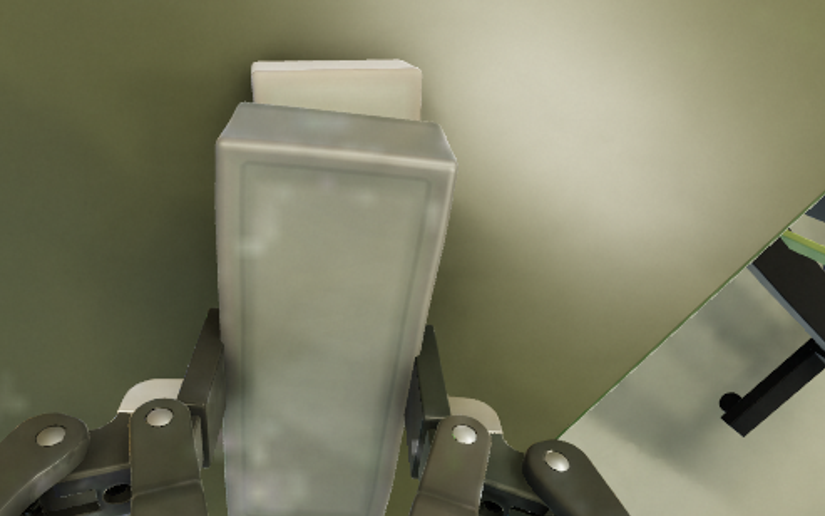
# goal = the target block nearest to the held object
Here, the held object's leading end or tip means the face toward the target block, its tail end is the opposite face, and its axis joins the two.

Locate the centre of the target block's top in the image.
(344, 269)
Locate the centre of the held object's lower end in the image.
(322, 317)
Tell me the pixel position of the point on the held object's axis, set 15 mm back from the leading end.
(321, 348)
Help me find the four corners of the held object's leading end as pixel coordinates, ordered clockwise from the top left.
(237, 98), (441, 121), (377, 459), (241, 452)
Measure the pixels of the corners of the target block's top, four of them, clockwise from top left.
(252, 71), (425, 69), (409, 409), (282, 423)
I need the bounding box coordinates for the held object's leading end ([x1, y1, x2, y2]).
[237, 98, 441, 459]
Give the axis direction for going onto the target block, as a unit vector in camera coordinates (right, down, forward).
[-0.18, -0.46, 0.87]
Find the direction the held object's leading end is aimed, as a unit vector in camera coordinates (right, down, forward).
[-0.04, -0.56, 0.83]
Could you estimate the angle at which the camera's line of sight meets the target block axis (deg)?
26
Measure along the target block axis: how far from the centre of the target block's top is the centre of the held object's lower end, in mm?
19.2 mm
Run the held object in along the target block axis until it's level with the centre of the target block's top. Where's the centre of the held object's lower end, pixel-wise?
(316, 289)
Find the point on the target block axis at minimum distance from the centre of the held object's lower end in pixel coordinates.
(353, 296)
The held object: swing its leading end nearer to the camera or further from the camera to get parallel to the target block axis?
Further
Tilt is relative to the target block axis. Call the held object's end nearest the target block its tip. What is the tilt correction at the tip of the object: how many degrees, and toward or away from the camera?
5° away from the camera
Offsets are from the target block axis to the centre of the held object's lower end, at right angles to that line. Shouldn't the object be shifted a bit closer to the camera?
Yes
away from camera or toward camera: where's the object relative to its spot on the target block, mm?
away from camera, 4.4 mm
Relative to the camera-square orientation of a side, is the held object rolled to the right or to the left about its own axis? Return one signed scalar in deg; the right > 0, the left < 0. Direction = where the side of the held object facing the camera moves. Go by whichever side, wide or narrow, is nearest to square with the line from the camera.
2
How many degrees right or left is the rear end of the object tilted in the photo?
9° left.
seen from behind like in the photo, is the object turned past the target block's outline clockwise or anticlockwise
clockwise
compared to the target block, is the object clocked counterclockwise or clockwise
clockwise
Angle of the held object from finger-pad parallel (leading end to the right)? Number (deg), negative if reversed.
-1
